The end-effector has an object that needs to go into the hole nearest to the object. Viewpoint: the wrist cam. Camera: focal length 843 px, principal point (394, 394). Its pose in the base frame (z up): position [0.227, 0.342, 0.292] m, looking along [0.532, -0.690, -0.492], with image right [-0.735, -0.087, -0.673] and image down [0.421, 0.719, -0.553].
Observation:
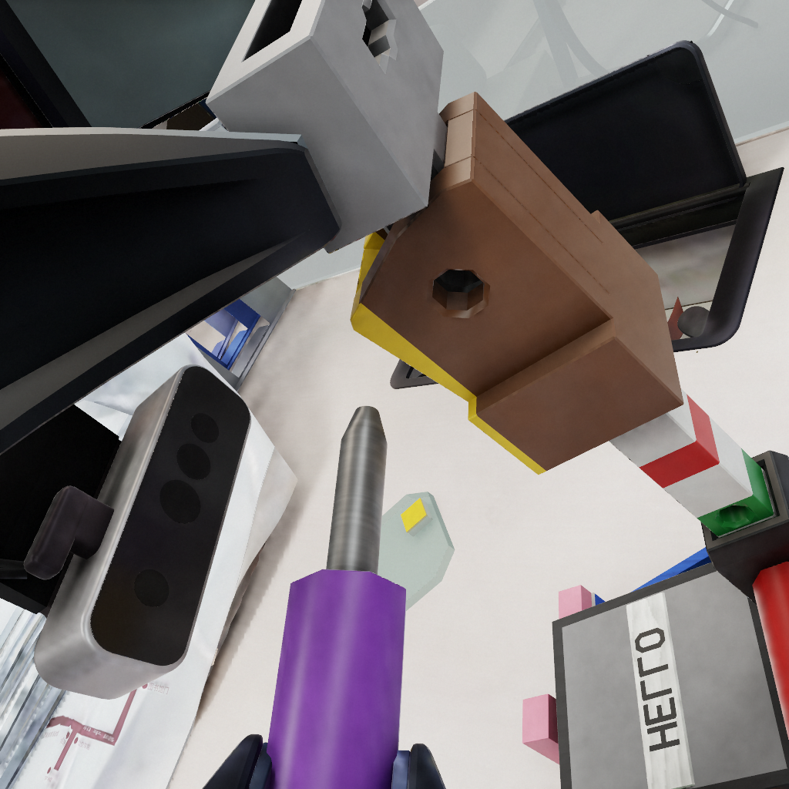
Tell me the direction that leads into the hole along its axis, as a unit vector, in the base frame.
[0.00, -1.00, 0.00]

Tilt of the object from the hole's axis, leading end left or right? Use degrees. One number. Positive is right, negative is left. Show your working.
Leading end at (367, 411)
50 mm back along its center line: (334, 752)
If it were straight, that would be at (320, 736)
The difference has a component of 13.5 px right
At about 8.64 px/mm, that's 13.5 / 8.64 = 1.6 mm
Its rear end leans asin(1.6 / 50) = 2° that way, so its leading end points left
Answer: -2

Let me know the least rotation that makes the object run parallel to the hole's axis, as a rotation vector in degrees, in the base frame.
[6, 0, 3]

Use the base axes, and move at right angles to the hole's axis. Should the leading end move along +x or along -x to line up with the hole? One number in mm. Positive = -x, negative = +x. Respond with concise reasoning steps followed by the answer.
Move right ≈ 11.7 mm, along [-0.70, 0.00, -0.72]
Move farther from the camera ≈ -18.3 mm, along [0.72, 0.00, -0.70]
x: 11.7 × -0.7 + -18.3 × 0.72 = -21.4 mm
Answer: 21.4

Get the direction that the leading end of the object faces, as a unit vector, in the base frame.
[-0.06, -0.99, 0.10]

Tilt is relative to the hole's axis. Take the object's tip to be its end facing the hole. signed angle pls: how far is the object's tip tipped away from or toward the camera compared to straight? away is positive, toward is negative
-6°

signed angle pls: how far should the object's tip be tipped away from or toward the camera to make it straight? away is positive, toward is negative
+6°

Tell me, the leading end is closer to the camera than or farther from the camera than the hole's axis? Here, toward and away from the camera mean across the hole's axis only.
farther

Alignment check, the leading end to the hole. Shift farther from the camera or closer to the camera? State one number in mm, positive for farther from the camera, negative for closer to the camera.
-18.3

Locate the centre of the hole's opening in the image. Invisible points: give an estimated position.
(457, 293)

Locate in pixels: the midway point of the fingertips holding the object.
(337, 779)

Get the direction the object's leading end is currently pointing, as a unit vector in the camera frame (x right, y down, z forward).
[0.06, -0.79, 0.60]

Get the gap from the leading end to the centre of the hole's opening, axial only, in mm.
8.1 mm

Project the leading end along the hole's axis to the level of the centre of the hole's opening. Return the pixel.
(372, 374)

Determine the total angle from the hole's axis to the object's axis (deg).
6°
